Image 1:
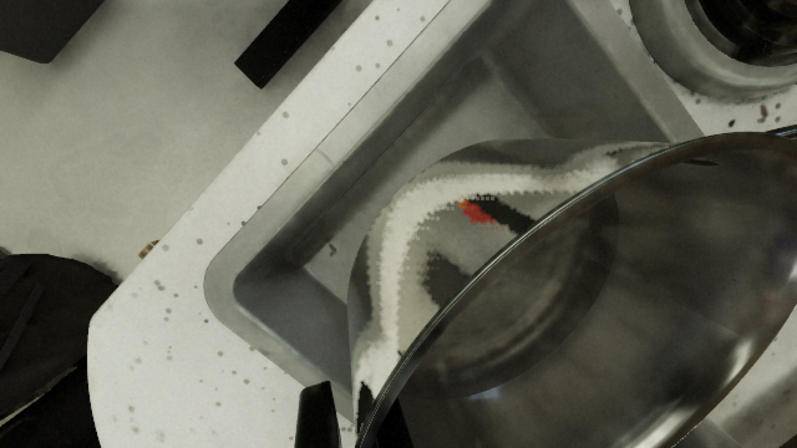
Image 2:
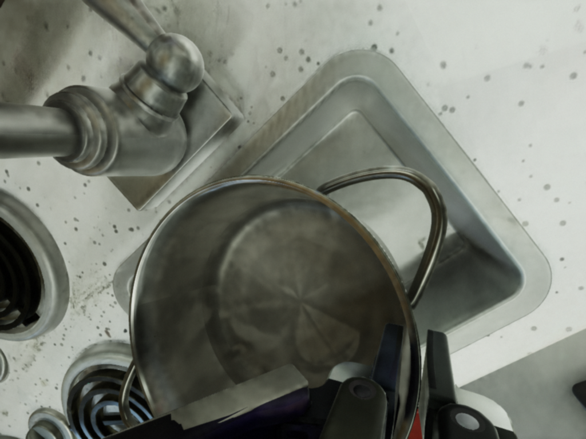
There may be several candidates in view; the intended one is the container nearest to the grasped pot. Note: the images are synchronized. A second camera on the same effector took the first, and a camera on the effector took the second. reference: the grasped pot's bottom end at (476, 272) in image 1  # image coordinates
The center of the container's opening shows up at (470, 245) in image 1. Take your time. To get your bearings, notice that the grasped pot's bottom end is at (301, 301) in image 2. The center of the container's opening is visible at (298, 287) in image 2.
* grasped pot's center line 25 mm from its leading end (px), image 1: (513, 309)
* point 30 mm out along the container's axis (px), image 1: (492, 263)
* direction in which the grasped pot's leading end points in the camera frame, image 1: [-0.28, -0.39, 0.88]
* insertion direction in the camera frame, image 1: [-0.05, -0.18, 0.98]
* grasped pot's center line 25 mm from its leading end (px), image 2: (282, 313)
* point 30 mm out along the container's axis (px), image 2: (289, 311)
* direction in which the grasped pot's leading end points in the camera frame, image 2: [0.40, 0.00, 0.92]
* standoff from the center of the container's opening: 26.2 mm
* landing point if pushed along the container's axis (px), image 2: (307, 281)
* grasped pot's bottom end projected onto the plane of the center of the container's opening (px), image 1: (460, 255)
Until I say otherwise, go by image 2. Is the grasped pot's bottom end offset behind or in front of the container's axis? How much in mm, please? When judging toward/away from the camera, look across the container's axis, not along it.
in front, 6.5 mm
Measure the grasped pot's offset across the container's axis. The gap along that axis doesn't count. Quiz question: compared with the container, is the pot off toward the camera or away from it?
Toward it
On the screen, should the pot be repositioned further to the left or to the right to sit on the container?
It should be repositioned further to the left.
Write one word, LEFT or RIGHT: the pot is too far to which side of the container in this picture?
RIGHT
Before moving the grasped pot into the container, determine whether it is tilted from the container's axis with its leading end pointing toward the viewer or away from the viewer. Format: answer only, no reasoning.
away
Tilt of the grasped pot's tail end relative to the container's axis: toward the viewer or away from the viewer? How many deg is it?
toward, 9.8 degrees
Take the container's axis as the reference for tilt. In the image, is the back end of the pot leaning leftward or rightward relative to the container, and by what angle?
Leftward, 16.2°
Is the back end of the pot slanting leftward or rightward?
It slants leftward.
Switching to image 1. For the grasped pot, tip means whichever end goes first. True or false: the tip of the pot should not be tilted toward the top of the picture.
True
